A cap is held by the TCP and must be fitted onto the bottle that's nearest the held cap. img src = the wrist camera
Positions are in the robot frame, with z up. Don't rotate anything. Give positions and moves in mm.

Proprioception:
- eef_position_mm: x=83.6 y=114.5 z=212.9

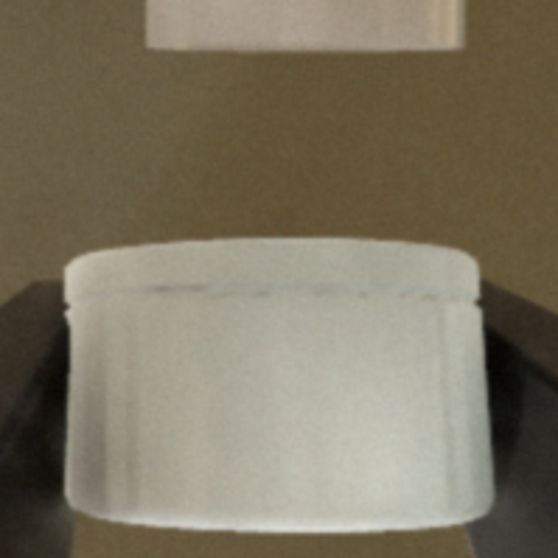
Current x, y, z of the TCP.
x=83.6 y=114.5 z=212.9
